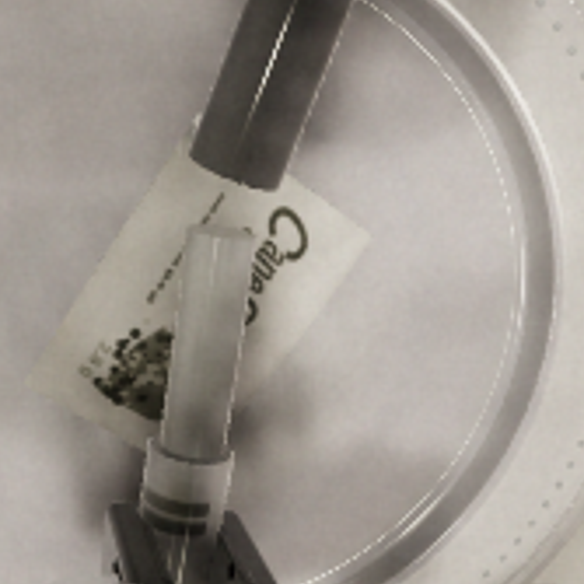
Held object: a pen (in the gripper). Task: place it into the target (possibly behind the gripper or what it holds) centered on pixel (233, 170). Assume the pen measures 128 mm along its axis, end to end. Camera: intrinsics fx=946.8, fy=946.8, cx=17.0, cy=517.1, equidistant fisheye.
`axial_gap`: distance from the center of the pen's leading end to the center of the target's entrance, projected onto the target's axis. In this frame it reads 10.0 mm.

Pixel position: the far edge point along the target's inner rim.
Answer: (237, 162)
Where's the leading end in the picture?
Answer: (221, 231)
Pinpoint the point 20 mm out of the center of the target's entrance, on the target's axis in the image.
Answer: (187, 287)
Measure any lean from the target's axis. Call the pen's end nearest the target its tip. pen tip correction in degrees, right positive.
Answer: 14
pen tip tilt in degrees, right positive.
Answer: -14
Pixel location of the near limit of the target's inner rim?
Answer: (229, 179)
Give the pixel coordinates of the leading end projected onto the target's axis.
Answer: (209, 230)
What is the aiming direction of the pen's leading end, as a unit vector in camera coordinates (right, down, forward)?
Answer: [0.06, -0.88, -0.48]
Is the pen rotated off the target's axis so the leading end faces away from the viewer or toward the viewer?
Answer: away
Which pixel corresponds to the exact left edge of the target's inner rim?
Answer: (189, 153)
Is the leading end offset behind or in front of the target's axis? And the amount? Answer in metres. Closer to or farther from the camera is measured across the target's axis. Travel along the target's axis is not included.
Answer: Unclear from this view: probably between 0.007 m in front and 0.005 m behind. A closer look or another angle would help.
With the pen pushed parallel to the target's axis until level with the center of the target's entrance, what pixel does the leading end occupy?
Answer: (245, 173)
